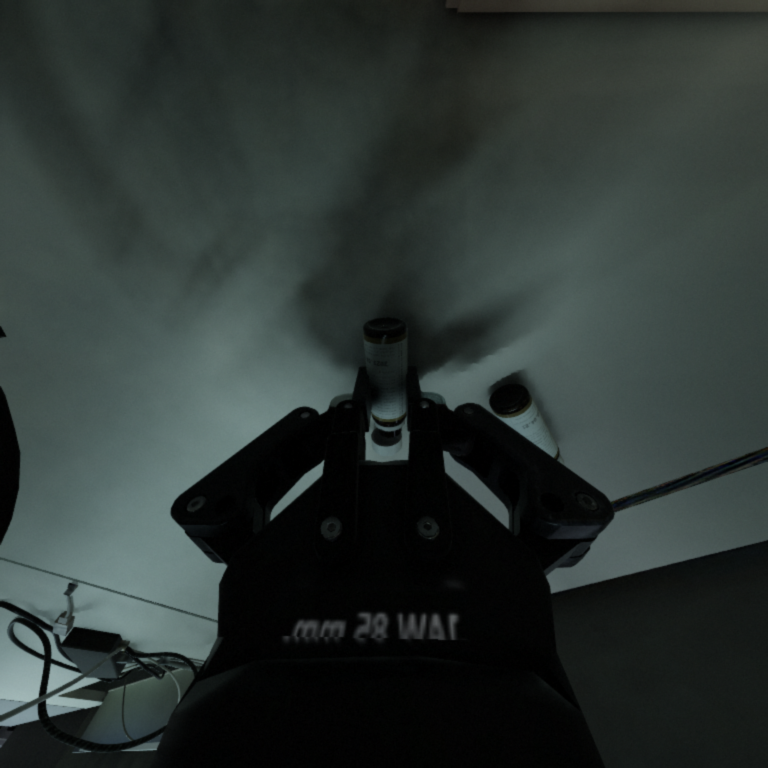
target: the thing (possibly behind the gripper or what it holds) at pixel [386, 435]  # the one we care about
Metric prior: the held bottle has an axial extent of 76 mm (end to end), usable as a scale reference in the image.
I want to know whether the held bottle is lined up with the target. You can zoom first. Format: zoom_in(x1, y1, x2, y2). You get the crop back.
zoom_in(330, 330, 470, 470)
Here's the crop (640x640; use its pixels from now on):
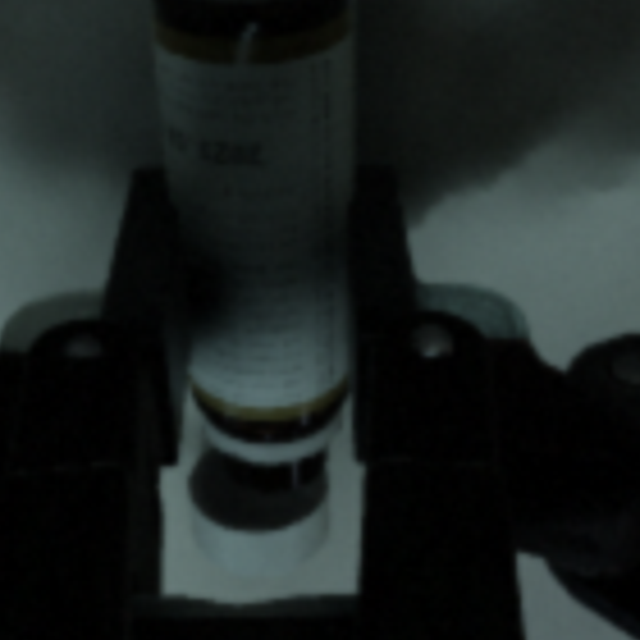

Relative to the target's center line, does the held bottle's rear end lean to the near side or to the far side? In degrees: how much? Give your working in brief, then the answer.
If it were straight, the held bottle would be seen about 47° from end-on
It's seen about 46° from end-on
Its rear end leans 47 - 46 = 1° to the near side, so its leading end points to the far side
Final answer: 1° to the near side

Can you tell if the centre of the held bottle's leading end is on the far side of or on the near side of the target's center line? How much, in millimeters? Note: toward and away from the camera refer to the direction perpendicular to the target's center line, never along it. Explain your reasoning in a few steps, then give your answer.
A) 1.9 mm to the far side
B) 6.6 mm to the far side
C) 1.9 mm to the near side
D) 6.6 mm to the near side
Leading end at [274, 454], target at [258, 480]
Gap along the axis ≈ 3.4 mm
Pushed straight in, it lands at [275, 471]
Its miss has a component of 8.7 px to the far side
Scale that way ≈ 4.59 px/mm
Offset = 8.7 / 4.59 = 1.9 mm
Final answer: A

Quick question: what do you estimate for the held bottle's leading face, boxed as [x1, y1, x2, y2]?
[221, 418, 328, 493]

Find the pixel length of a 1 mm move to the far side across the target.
4.6

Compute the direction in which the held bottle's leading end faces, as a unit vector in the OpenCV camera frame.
[0.05, 0.83, 0.55]

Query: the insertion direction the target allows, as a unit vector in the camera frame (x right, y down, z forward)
[0.05, 0.84, 0.53]

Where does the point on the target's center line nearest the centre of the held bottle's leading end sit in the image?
[257, 464]

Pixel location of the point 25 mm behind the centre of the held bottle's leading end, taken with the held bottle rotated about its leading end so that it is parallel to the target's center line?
[268, 322]
